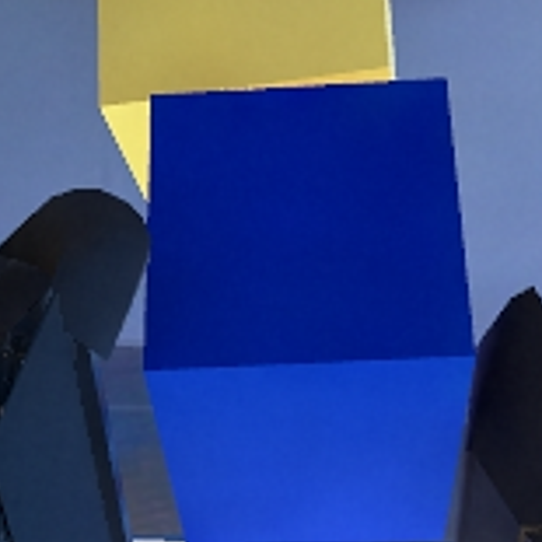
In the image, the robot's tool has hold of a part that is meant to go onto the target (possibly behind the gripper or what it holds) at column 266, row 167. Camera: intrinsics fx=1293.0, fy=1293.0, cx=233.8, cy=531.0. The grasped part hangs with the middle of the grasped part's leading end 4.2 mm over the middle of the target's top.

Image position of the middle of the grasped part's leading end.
[302, 212]
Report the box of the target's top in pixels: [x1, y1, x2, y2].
[98, 67, 408, 247]
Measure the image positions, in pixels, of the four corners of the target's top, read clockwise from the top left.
[98, 106], [392, 67], [408, 219], [167, 247]
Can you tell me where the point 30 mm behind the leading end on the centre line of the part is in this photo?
[311, 466]
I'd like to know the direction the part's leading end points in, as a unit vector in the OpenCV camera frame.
[-0.01, -0.90, 0.43]
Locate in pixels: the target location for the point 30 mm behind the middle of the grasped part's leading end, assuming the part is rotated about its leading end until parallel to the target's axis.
[315, 488]
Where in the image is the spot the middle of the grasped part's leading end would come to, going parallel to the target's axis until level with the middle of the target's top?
[300, 175]
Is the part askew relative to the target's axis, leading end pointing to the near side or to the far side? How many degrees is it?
far side, 10°
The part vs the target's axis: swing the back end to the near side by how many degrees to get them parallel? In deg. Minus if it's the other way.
-10
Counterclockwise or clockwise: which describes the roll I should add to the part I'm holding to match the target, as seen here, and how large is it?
Counterclockwise, 7°.
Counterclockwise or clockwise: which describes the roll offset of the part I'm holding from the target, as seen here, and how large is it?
Clockwise, 7°.
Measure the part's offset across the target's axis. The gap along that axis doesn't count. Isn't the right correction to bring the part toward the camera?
Yes
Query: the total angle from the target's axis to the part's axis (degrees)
10°
